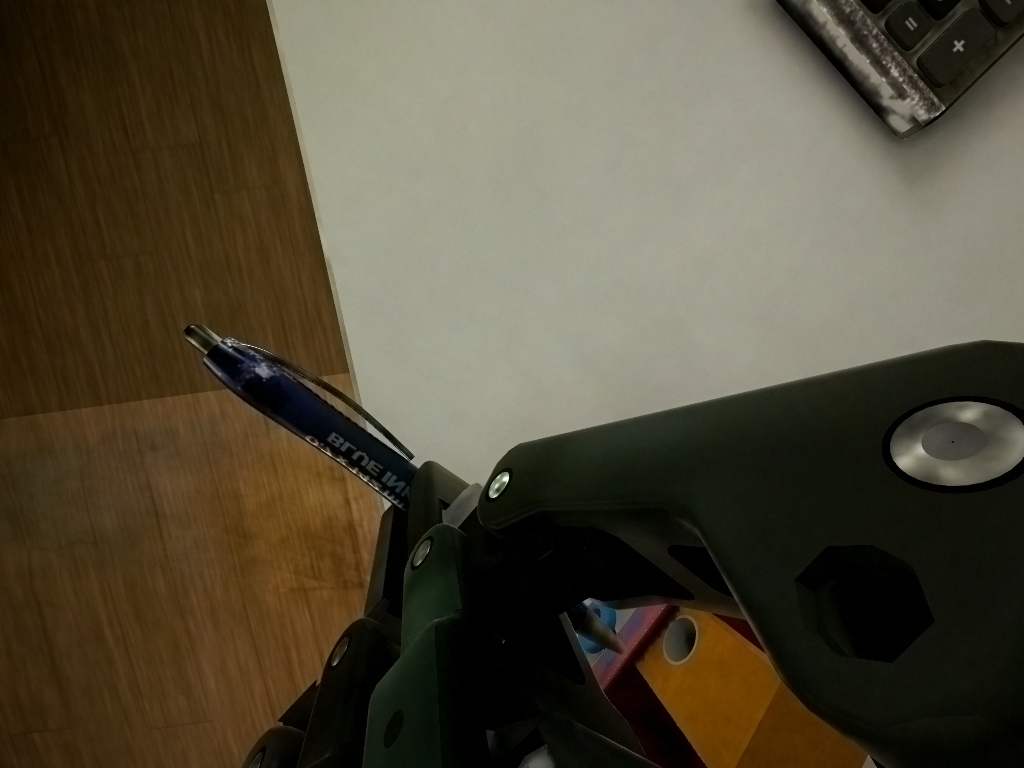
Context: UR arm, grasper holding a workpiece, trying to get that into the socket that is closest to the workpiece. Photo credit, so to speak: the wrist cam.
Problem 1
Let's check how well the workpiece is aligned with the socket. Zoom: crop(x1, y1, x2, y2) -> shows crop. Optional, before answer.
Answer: crop(520, 548, 740, 768)
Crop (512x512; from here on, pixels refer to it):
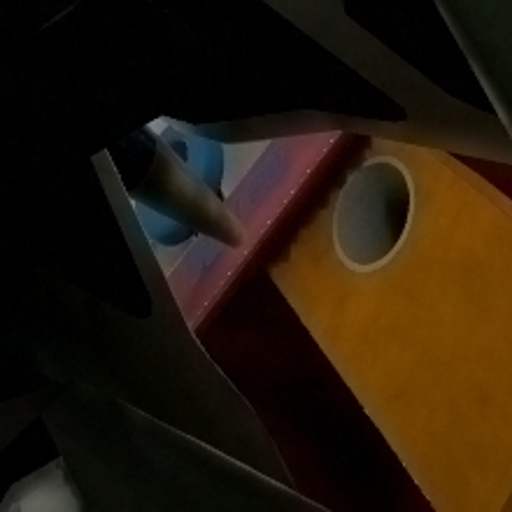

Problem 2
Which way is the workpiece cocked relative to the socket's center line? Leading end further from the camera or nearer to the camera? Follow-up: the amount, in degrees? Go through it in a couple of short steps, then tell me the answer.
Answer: If it were straight, the workpiece would be seen about 58° from end-on
It's seen about 50° from end-on
Its tail end leans 58 - 50 = 8° nearer to the camera, so its leading end points further from the camera
Answer: 8 degrees further

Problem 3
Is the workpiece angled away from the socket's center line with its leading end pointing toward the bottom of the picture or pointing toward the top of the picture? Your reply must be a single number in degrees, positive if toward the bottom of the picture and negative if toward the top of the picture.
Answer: 3

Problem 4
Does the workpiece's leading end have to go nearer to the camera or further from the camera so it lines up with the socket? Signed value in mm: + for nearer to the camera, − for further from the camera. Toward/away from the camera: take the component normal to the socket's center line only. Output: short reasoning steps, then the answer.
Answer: Leading end at (240, 238), socket at (372, 211)
Gap along the axis ≈ 19.3 mm
Pushed straight in, it lands at (360, 319)
Its miss has a component of 31.9 px nearer to the camera
Scale that way ≈ 5.45 px/mm
Offset = 31.9 / 5.45 = 5.9 mm
Answer: -5.9

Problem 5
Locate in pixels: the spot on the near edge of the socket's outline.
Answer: (403, 230)

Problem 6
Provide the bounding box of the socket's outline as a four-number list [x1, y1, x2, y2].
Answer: [337, 162, 409, 264]

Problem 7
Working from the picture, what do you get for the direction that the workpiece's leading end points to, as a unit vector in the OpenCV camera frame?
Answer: [0.75, 0.64, 0.18]
